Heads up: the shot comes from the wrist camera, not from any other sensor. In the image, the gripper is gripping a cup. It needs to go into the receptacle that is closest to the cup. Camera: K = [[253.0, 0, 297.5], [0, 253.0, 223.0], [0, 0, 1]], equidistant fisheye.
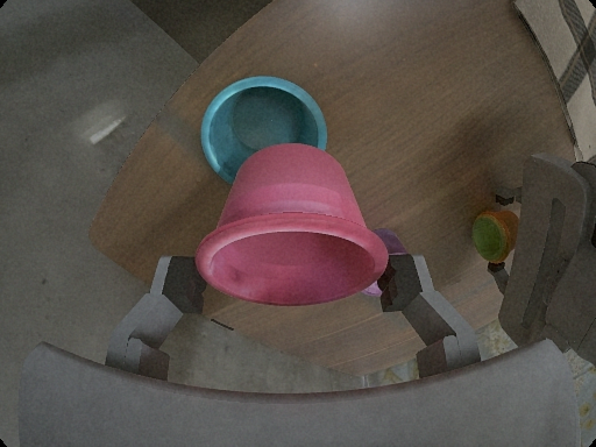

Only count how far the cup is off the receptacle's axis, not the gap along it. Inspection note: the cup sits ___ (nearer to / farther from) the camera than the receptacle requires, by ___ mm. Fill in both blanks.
Farther from, 7.2 mm
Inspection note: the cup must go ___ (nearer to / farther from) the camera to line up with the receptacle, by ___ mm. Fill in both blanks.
Nearer to, 7.2 mm
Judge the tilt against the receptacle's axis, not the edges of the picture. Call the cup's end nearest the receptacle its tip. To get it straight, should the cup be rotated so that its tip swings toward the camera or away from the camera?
Away from the camera
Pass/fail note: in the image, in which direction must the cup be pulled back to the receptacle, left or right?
Left
